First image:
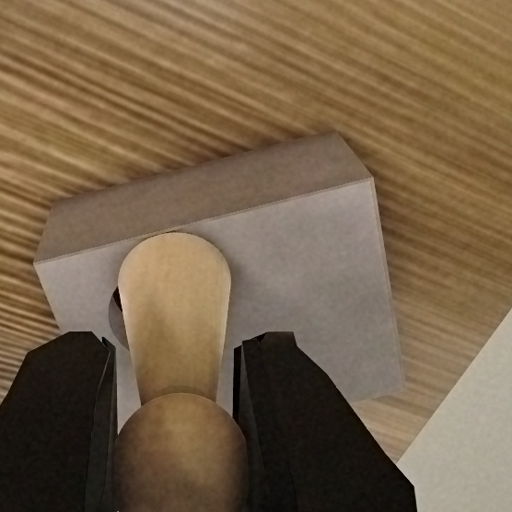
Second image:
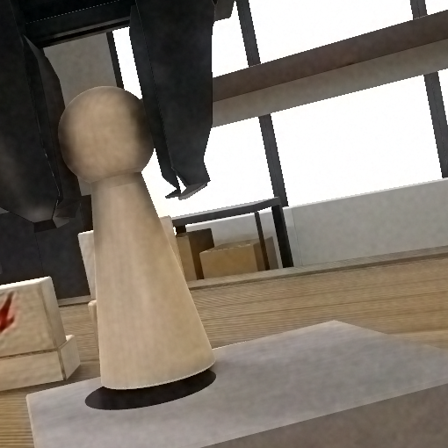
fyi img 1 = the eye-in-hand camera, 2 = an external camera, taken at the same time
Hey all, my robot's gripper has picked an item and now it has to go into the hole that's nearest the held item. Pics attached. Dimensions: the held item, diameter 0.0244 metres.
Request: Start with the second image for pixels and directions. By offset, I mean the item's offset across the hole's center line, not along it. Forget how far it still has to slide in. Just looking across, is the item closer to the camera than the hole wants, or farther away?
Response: farther away
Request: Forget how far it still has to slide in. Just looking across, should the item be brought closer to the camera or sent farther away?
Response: closer
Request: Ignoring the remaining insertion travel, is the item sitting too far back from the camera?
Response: Yes.
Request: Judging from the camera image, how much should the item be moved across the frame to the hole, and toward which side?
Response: 2 mm toward the left
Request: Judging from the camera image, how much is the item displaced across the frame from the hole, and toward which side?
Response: 2 mm toward the right
